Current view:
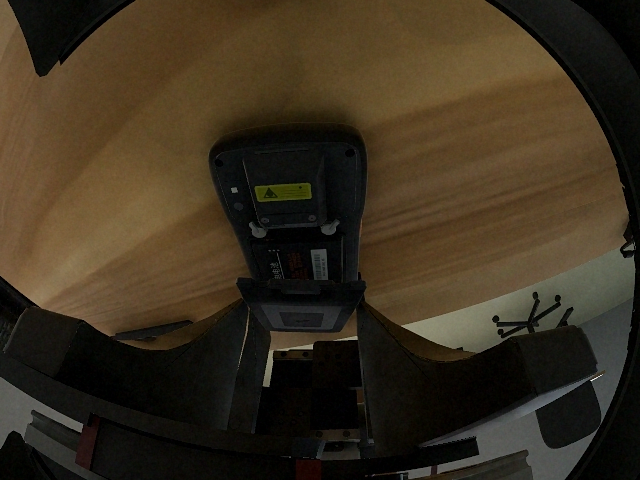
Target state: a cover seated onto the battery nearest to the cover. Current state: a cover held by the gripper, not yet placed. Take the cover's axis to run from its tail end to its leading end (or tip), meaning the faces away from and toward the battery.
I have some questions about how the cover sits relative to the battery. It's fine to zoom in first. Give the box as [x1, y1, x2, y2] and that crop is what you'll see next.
[200, 190, 420, 410]
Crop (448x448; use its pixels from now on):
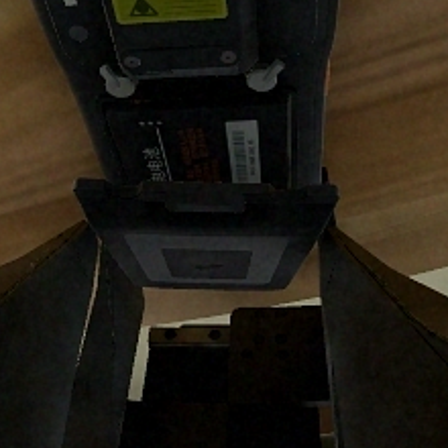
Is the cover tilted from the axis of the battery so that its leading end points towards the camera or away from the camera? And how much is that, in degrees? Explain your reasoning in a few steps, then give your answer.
If it were straight, the cover would be seen about 61° from end-on
It's seen about 75° from end-on
Its tail end leans 75 - 61 = 14° away from the camera, so its leading end points towards the camera
Answer: 14° towards
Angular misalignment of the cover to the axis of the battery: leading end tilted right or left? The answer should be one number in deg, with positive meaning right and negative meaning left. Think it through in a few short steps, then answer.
Leading end at [208, 236]
10 mm back along its center line: [207, 270]
If it were straight, that would be at [207, 267]
The difference has a component of 0.5 px right
At about 3.57 px/mm, that's 0.5 / 3.57 = 0.1 mm
Its tail end leans asin(0.1 / 10) = 1° that way, so its leading end points left
Answer: -1
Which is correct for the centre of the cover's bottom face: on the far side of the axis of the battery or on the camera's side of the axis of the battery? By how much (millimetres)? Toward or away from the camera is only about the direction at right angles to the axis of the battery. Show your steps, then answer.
Leading end at [208, 236], battery at [208, 187]
Gap along the axis ≈ 18.4 mm
Pushed straight on, it lands at [210, 184]
Its miss has a component of 4.0 px towards the camera
Scale that way ≈ 1.82 px/mm
Offset = 4.0 / 1.82 = 2.2 mm
Answer: 2.2 mm to the camera's side
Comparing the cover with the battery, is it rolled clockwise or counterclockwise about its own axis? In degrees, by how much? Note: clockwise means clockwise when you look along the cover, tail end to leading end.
6° clockwise
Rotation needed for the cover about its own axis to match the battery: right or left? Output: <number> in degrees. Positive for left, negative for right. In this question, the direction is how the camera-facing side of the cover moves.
+6
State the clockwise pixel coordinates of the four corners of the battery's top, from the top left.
[101, 111], [289, 104], [288, 242], [151, 245]
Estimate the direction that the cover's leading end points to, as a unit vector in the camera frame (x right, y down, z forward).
[0.01, -0.88, 0.48]
